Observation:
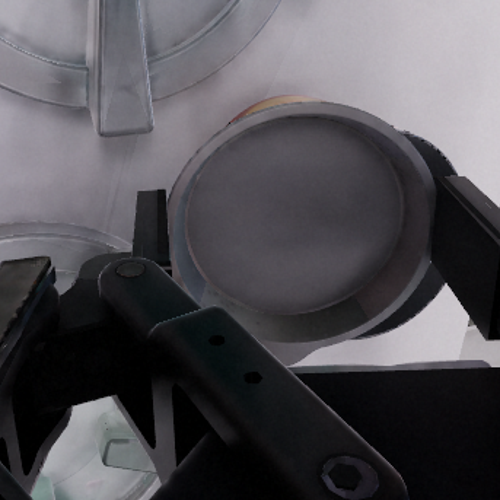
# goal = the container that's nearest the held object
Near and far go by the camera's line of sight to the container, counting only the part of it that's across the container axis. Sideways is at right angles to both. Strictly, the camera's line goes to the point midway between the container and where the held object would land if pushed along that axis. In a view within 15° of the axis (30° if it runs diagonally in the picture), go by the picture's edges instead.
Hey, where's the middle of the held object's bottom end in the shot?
[292, 218]
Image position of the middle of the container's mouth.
[371, 238]
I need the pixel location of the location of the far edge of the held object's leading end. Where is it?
[376, 277]
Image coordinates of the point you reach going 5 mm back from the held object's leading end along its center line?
[297, 227]
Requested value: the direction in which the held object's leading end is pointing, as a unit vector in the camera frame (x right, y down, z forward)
[-0.01, -0.35, 0.94]
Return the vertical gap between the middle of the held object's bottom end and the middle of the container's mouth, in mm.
10.2 mm
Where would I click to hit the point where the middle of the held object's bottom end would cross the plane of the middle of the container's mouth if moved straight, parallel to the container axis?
[275, 206]
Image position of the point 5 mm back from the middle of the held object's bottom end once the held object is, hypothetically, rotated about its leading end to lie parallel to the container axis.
[302, 225]
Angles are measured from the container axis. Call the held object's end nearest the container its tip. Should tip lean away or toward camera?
toward
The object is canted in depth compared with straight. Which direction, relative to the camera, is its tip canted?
Away from the camera
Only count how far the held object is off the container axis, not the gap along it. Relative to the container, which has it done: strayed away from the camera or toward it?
toward
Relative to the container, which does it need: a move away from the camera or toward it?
away
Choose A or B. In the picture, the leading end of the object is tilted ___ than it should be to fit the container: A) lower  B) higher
B
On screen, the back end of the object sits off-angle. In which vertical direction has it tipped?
Down
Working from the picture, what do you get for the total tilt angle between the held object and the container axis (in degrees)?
16 degrees
